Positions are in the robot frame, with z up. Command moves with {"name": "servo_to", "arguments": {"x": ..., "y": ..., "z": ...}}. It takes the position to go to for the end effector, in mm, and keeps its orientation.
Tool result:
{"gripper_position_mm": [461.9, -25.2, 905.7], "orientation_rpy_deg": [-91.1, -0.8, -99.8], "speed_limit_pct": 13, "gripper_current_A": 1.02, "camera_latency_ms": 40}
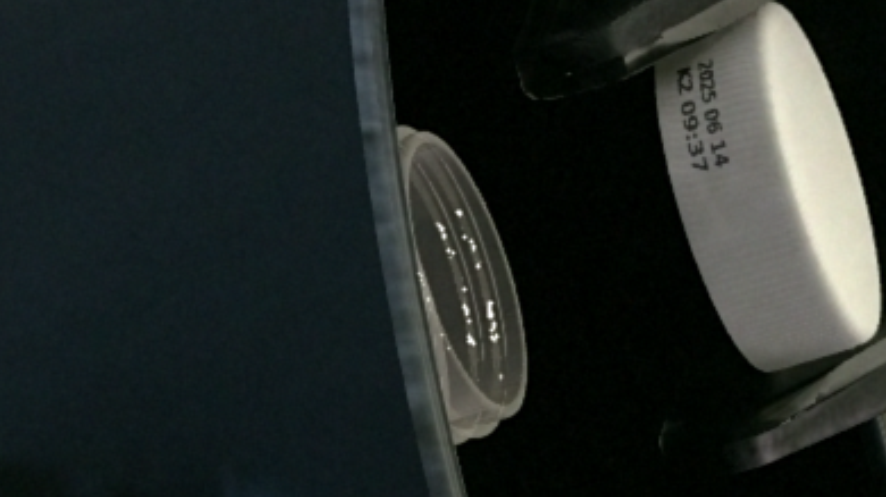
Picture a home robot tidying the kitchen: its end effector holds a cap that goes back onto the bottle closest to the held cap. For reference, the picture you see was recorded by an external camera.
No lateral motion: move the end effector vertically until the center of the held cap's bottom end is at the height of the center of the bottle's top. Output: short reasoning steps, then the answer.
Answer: Now at [461.9, -25.2, 905.7]
Move by [0.0, 0.0, -32.1]
x: 461.9 + 0.0 = 461.9
y: -25.2 + 0.0 = -25.2
z: 905.7 - 32.1 = 873.6
Final answer: {"name": "servo_to", "arguments": {"x": 461.9, "y": -25.2, "z": 873.6}}
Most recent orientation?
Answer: [-91.1, -0.8, -99.8]
